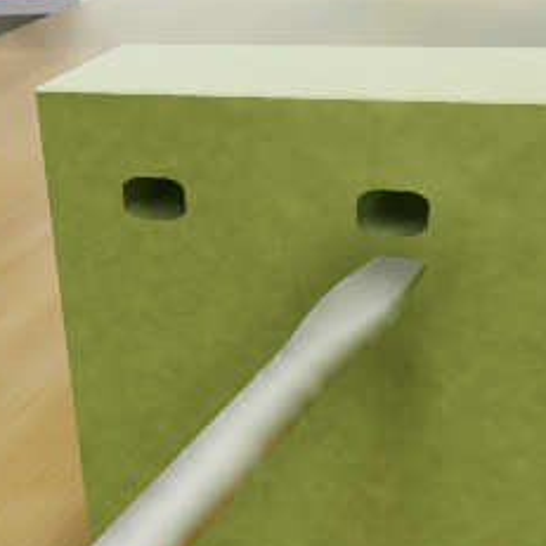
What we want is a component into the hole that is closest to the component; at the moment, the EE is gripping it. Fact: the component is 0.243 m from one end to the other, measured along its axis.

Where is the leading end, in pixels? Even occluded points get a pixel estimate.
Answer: (402, 262)
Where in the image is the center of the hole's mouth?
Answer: (392, 213)
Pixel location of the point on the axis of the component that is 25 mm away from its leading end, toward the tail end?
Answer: (301, 372)
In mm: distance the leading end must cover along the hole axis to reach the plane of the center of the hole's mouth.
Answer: 4.6 mm
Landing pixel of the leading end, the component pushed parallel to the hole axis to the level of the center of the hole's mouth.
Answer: (414, 246)
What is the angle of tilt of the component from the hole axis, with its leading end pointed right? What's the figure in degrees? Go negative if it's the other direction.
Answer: +4
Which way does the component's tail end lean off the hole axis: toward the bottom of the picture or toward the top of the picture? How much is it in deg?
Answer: 1° down
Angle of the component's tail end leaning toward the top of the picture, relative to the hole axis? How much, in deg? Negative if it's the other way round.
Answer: -1
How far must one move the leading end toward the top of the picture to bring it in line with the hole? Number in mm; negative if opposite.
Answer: +2.8
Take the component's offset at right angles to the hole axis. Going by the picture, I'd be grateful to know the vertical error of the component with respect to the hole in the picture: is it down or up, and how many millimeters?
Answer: Down, 2.8 mm
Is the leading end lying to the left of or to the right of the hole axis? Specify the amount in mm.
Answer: 2.5 mm right
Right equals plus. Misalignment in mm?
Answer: 2.5 mm
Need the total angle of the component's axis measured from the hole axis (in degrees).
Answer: 4
